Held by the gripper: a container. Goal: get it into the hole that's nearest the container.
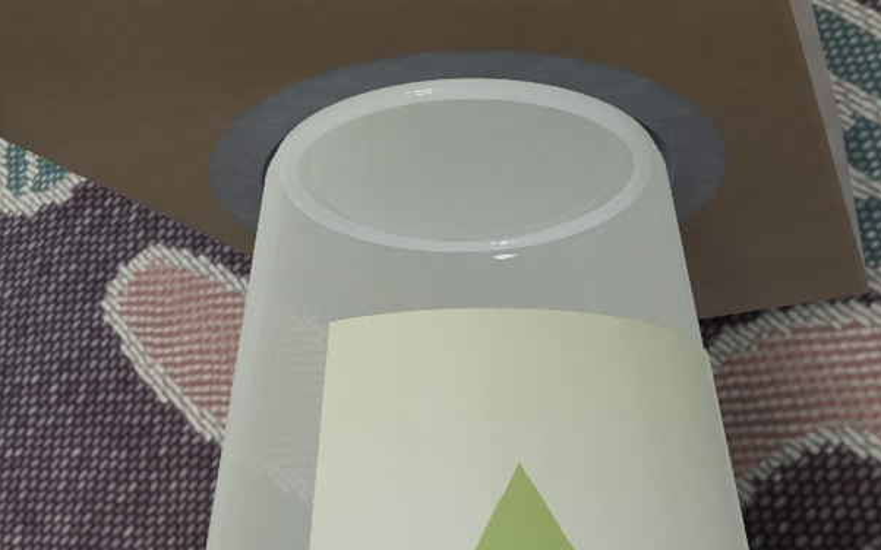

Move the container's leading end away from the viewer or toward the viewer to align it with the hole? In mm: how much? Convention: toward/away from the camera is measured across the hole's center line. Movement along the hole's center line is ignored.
Away, 6.7 mm

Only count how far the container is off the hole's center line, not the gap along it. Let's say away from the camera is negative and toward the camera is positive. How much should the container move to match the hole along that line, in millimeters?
-6.7 mm

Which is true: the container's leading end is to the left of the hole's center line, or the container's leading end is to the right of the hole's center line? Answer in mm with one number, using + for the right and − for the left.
-1.3

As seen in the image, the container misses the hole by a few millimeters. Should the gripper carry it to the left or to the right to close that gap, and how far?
To the right, 1.3 mm
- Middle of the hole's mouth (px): (468, 194)
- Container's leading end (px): (459, 172)
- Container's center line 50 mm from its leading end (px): (474, 528)
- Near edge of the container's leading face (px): (455, 67)
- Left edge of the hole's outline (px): (265, 199)
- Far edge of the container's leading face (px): (461, 242)
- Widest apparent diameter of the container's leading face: 373 px
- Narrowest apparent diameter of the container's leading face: 174 px
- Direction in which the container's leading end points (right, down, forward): [-0.04, -0.94, 0.33]
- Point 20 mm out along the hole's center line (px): (471, 320)
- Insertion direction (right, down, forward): [-0.02, -0.95, 0.32]

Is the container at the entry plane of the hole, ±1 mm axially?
Yes
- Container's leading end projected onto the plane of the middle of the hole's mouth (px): (459, 174)
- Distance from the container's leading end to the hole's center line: 6.8 mm
